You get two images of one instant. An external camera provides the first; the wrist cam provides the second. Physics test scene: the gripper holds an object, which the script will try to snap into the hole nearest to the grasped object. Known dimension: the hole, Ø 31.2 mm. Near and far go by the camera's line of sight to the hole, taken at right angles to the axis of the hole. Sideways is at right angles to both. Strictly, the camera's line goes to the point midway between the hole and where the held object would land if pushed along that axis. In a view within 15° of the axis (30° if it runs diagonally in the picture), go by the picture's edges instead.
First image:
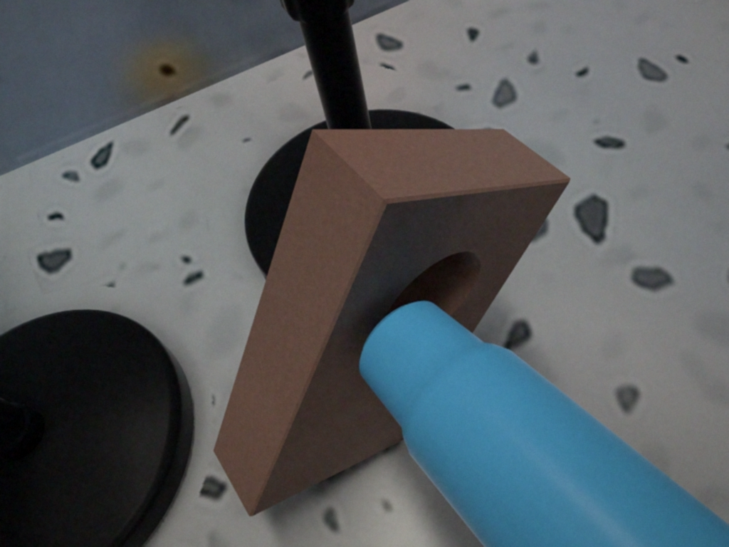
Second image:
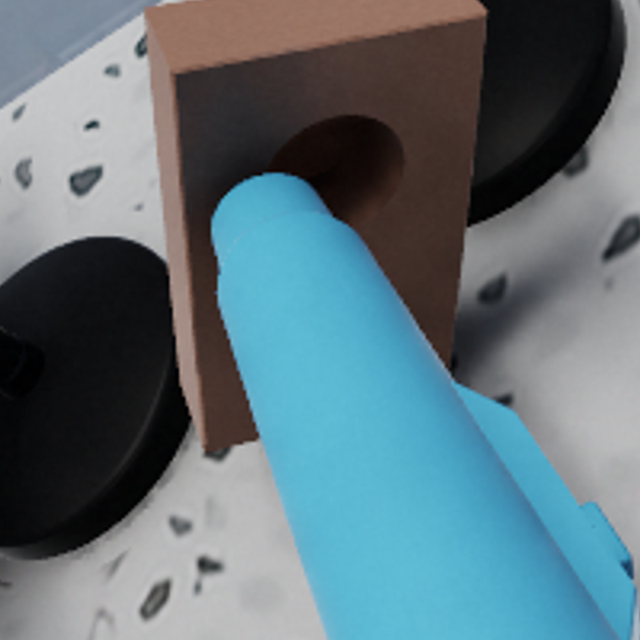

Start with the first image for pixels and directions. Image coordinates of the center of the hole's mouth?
[432, 301]

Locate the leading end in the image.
[397, 339]

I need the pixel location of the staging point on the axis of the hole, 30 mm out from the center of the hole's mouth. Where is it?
[519, 392]

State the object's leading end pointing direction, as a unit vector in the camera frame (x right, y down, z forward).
[-0.58, -0.54, 0.61]

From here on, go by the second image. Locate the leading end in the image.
[266, 220]

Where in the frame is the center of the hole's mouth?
[334, 179]

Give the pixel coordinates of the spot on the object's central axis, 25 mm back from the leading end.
[299, 291]

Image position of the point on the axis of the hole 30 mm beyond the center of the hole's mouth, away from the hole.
[388, 273]

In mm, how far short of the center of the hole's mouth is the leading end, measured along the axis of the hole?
6 mm

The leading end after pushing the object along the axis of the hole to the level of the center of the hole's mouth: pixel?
[257, 201]

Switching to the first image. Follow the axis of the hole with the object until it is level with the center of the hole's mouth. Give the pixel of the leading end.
[381, 320]

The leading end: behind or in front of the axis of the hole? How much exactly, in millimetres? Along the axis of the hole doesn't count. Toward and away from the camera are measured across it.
In front, 11 mm

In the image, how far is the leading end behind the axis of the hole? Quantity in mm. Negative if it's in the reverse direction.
-11

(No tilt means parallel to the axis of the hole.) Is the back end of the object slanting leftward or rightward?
It slants rightward.

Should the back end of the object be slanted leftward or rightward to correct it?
It should be slanted leftward.

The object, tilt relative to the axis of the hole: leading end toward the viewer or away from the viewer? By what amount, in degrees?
Away, 7°

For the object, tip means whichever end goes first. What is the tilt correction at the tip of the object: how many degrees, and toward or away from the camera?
7° toward the camera

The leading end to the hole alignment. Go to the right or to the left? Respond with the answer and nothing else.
Right

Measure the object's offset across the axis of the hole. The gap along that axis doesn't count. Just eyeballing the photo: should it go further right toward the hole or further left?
It should go further right.

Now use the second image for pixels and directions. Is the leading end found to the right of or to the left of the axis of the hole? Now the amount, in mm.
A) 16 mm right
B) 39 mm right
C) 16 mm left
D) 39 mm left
C

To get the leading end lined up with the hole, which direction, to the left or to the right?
Right
